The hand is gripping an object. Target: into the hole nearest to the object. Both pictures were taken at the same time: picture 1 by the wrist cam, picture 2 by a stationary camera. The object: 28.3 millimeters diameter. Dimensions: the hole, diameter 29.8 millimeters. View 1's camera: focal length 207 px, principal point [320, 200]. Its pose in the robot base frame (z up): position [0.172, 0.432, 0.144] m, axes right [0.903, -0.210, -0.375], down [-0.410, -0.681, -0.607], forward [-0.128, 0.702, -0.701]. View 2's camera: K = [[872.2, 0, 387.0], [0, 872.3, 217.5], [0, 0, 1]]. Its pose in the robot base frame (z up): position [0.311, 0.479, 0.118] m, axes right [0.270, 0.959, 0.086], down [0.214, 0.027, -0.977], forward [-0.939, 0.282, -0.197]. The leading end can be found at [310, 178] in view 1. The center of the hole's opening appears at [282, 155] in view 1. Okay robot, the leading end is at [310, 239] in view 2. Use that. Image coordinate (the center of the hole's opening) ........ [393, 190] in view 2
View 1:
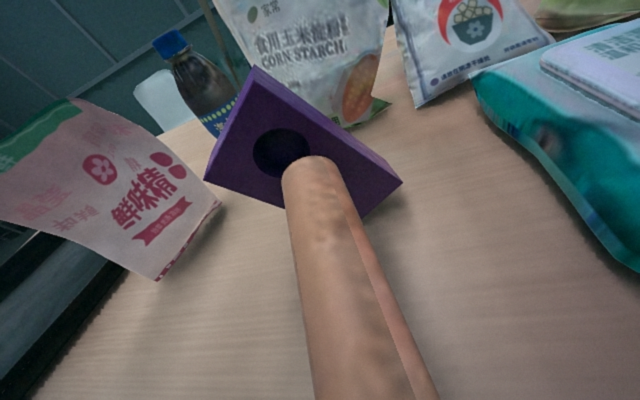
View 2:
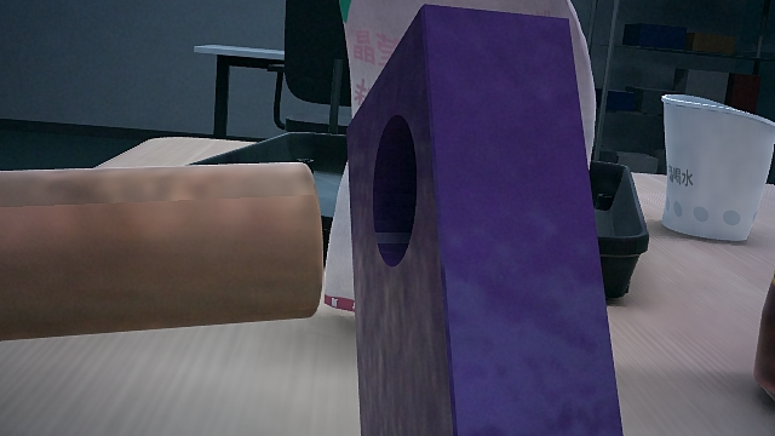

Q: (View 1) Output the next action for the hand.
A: Tilt the object's rear end 4° toward the viewer, pivoting on its leading end. Move the object 11.2 mm to the left and 5.0 mm toward the viewer. Then guide it straight in.
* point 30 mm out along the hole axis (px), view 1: [288, 192]
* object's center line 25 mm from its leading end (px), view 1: [322, 219]
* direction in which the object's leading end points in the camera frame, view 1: [-0.23, -0.73, 0.64]
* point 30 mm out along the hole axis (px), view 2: [239, 185]
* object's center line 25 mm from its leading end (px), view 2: [169, 246]
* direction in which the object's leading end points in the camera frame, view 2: [0.97, -0.05, 0.25]
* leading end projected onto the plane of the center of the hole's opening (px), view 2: [403, 241]
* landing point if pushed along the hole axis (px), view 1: [304, 158]
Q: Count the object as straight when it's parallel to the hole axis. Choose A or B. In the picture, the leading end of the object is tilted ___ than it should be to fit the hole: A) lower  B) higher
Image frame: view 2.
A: B
